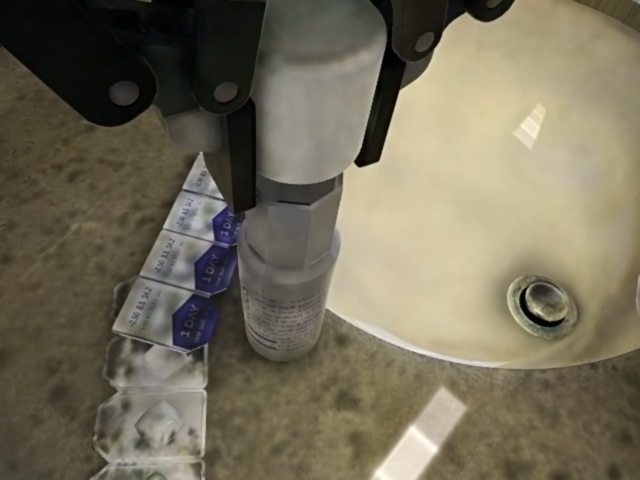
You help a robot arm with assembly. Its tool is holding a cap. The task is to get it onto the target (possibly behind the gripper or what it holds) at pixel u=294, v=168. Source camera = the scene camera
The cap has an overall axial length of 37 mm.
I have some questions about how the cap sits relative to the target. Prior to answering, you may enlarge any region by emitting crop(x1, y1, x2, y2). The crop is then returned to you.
crop(170, 0, 510, 340)
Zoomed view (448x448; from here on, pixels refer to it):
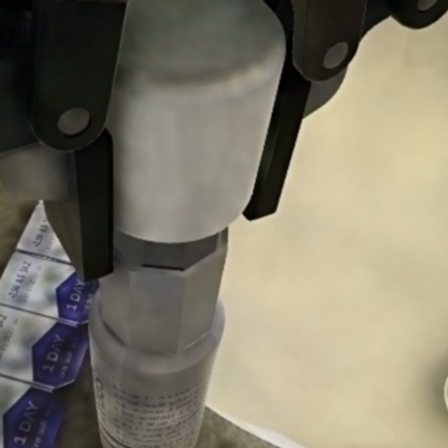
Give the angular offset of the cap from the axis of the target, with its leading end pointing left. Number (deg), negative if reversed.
0
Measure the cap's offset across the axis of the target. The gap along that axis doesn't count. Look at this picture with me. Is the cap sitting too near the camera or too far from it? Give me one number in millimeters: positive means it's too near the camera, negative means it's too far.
-4.4 mm
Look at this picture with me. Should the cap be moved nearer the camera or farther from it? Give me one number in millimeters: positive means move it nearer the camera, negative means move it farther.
+4.4 mm
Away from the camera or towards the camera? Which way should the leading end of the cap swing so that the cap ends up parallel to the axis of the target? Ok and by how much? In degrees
1 degree towards
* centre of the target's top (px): (164, 222)
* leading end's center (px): (168, 183)
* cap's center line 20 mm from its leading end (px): (173, 106)
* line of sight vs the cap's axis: 44 degrees
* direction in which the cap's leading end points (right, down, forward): [-0.09, 0.52, 0.85]
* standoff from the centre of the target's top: 7.5 mm
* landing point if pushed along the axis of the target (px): (166, 207)
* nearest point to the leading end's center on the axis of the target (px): (165, 198)
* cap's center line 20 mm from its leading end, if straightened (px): (173, 105)
